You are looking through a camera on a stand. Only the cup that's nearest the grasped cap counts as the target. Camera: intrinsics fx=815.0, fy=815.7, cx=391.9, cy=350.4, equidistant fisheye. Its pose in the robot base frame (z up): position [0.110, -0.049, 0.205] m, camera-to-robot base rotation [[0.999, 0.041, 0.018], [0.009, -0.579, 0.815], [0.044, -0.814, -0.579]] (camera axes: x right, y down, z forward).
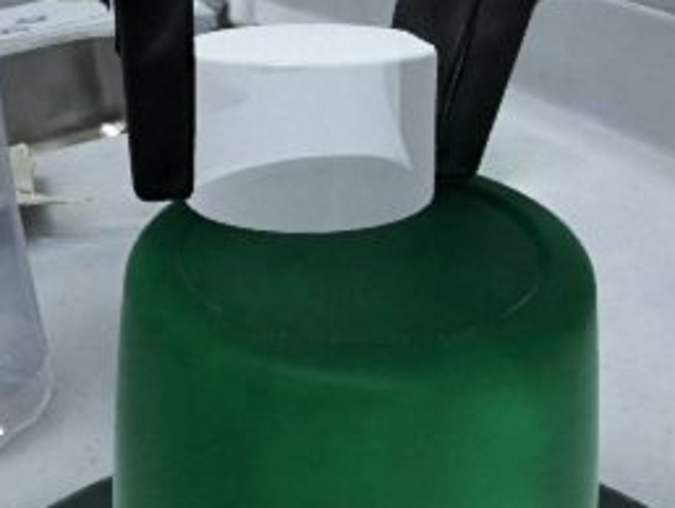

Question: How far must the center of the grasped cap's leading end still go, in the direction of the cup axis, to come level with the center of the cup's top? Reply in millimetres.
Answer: 1.7 mm
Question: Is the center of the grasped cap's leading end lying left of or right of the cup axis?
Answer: Left
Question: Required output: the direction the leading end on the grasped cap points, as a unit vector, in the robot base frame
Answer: [0.01, -0.10, -1.00]
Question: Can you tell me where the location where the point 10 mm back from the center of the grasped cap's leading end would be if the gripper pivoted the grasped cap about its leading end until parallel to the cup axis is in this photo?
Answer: (309, 107)
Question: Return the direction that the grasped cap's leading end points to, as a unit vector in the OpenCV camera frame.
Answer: [-0.04, 0.87, 0.50]
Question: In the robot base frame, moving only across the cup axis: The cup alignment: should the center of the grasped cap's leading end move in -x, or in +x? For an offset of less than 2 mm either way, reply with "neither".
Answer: +x
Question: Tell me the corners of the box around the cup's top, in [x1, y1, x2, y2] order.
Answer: [124, 155, 595, 390]
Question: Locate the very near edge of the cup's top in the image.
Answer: (369, 391)
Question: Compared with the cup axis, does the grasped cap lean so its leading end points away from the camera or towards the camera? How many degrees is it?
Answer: 5.5 deg towards
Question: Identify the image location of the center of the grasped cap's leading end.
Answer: (309, 186)
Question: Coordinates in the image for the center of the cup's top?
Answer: (361, 243)
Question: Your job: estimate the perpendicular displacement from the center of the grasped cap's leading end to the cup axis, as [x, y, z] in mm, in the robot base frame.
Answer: [6.8, -10.7, 0.0]
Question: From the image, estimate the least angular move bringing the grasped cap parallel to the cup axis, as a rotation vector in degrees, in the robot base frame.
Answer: [5, 0, 0]
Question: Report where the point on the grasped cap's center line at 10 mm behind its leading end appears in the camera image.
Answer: (309, 105)
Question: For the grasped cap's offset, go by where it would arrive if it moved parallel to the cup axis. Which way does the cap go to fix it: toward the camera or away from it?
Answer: Toward the camera, 11.2 mm.
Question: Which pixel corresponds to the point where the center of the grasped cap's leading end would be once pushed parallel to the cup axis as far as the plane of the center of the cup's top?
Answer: (309, 199)
